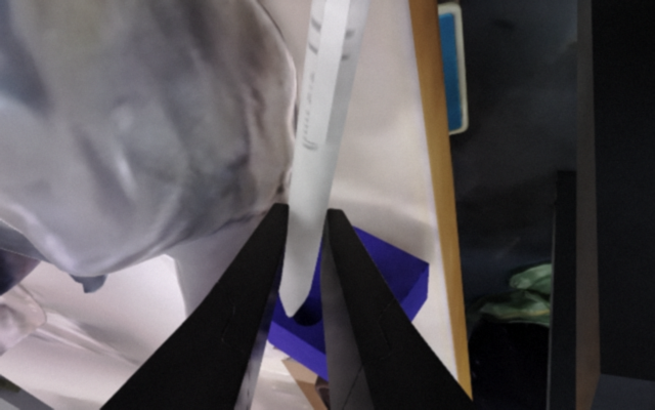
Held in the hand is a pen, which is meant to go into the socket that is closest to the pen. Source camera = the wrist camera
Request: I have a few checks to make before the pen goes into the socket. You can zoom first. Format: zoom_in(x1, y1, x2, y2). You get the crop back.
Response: zoom_in(230, 230, 390, 390)
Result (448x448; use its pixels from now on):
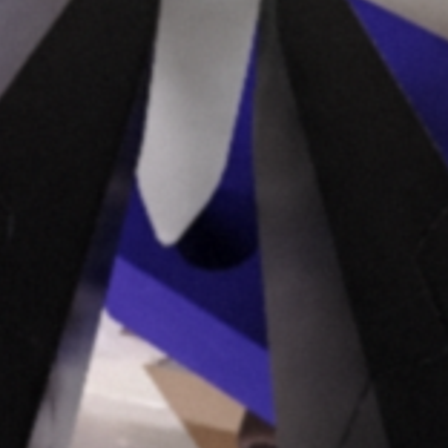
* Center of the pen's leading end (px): [166, 245]
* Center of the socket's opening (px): [218, 228]
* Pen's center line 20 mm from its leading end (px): [179, 164]
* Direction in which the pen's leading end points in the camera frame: [-0.13, 0.62, 0.78]
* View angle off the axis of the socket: 30°
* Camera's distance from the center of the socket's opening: 20.4 cm
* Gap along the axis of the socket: 8.3 mm
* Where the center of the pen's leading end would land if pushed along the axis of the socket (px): [176, 276]
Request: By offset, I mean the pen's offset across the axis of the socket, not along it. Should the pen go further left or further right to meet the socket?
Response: right
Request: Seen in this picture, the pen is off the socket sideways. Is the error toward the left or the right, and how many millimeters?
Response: Toward the left, 6.9 mm
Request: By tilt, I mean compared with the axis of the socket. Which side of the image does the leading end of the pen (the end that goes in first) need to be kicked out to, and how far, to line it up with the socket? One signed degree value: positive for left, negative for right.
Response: -13°
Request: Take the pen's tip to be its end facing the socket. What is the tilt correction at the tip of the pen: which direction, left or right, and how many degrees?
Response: Right, 13°
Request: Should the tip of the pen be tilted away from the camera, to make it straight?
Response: No
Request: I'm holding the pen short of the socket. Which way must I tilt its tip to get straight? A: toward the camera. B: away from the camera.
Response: A
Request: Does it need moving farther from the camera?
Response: Yes.
